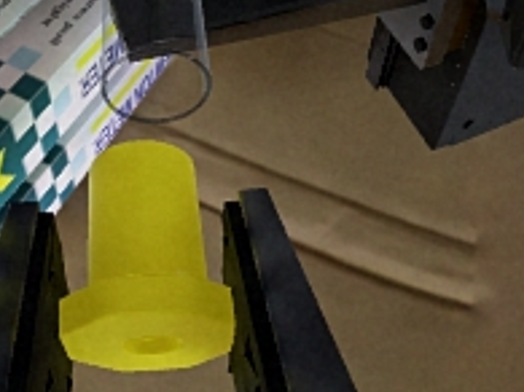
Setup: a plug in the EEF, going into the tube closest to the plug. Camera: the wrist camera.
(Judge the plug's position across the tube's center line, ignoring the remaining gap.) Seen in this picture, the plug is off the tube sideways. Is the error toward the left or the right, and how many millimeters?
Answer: Toward the left, 2.9 mm
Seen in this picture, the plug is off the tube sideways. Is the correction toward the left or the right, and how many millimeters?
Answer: Toward the right, 2.9 mm
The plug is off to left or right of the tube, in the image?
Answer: Left
